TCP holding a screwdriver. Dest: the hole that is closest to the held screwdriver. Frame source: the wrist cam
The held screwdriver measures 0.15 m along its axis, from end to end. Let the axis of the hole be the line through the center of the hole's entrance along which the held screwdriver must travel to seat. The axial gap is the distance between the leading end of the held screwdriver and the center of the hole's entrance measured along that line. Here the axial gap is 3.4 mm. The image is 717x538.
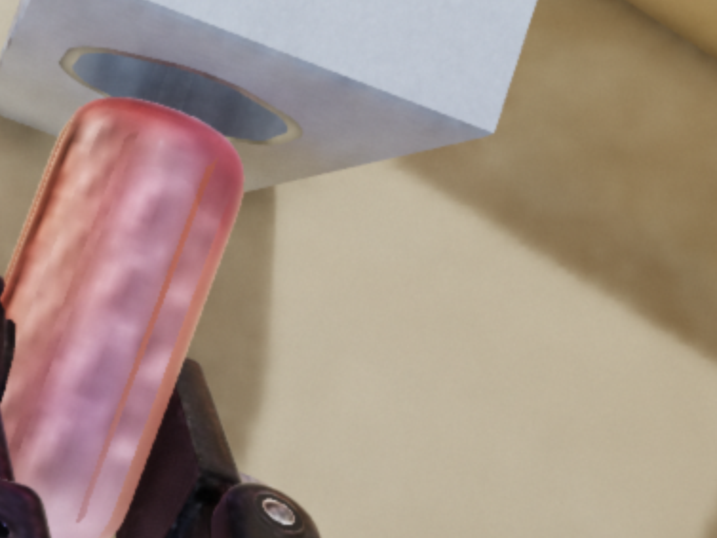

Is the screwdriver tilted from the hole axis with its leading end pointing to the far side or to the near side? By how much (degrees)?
1° to the near side
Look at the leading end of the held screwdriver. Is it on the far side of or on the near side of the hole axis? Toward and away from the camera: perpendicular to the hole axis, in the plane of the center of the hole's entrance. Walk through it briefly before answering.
Leading end at [169, 113], hole at [177, 98]
Gap along the axis ≈ 3.4 mm
Pushed straight in, it lands at [176, 92]
Its miss has a component of 6.2 px to the near side
Scale that way ≈ 1.58 px/mm
Offset = 6.2 / 1.58 = 3.9 mm
Final answer: Near side
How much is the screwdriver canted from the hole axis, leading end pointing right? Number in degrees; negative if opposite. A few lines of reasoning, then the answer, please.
Leading end at [169, 113]
50 mm back along its center line: [50, 430]
If it were straight, that would be at [56, 433]
The difference has a component of 6.5 px left
At about 6.92 px/mm, that's 6.5 / 6.92 = 0.9 mm
Its back end leans asin(0.9 / 50) = 1° that way, so its leading end points right
Final answer: +1
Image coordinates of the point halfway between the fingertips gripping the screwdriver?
[60, 361]
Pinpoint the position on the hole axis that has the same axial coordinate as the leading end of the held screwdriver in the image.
[169, 119]
